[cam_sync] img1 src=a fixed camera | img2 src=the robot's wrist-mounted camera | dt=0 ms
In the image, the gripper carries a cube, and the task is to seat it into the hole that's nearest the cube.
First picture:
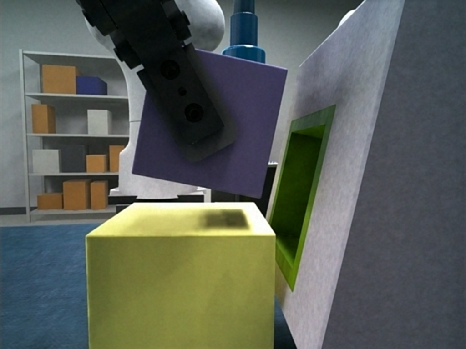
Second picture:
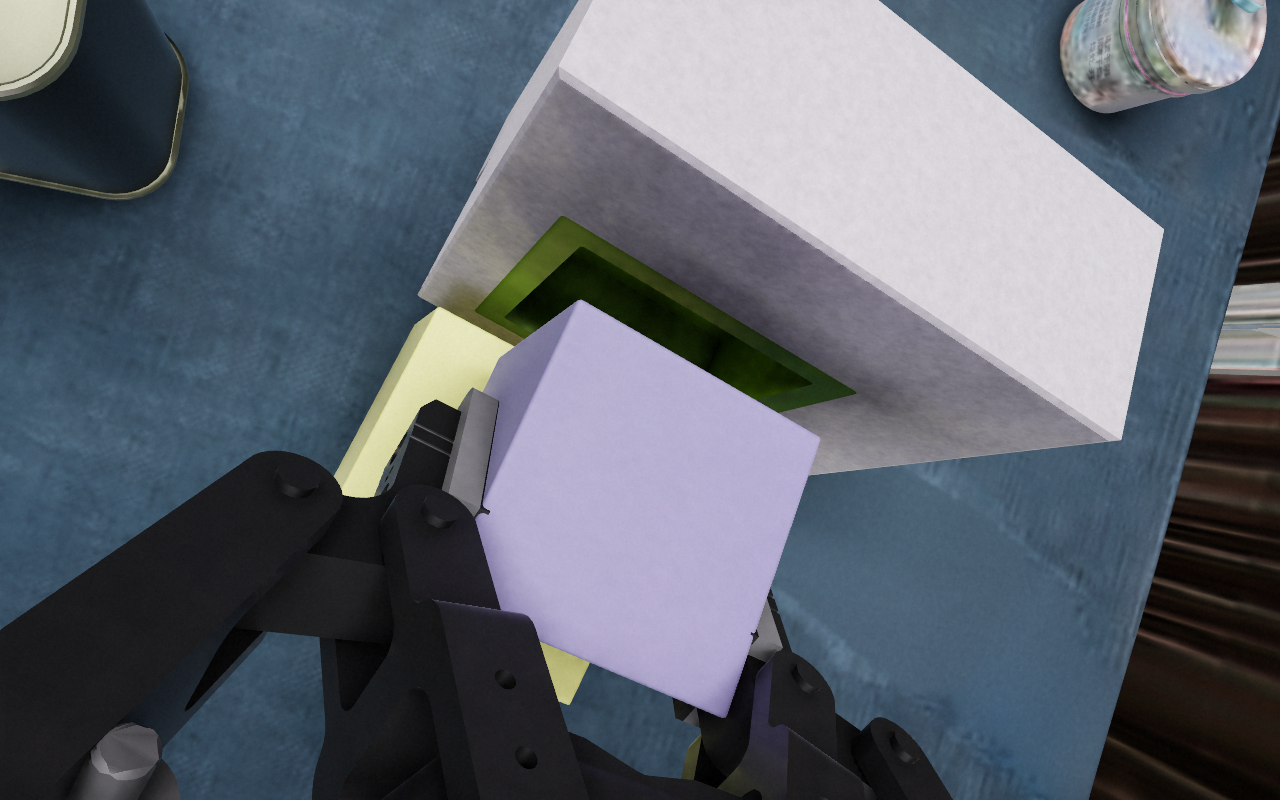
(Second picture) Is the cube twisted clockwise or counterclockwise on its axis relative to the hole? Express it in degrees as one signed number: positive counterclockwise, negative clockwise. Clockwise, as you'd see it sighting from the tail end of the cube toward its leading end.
0
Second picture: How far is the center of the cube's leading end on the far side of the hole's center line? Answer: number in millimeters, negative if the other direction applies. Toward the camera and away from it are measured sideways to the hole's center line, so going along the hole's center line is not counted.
-20
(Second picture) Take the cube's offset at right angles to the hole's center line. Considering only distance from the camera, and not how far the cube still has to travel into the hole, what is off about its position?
It is too close to the camera
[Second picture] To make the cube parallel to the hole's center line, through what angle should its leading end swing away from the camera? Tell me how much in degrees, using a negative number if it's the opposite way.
0
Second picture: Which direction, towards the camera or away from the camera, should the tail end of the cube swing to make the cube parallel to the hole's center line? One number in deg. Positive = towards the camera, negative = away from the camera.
0
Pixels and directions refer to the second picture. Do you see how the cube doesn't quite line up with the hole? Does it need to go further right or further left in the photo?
It needs to go further left.
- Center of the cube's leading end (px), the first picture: [265, 137]
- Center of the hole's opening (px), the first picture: [291, 188]
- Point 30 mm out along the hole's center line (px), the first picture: [227, 175]
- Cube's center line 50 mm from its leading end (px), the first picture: [155, 114]
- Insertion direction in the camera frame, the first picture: [0.98, 0.20, 0.06]
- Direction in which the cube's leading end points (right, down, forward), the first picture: [0.98, 0.19, 0.06]
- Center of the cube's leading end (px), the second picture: [646, 393]
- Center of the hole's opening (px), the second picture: [644, 347]
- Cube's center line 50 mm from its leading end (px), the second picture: [541, 641]
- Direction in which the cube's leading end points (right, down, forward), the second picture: [0.37, -0.88, 0.30]
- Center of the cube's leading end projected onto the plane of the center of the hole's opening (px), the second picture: [676, 320]
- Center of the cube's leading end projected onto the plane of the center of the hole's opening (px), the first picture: [300, 144]
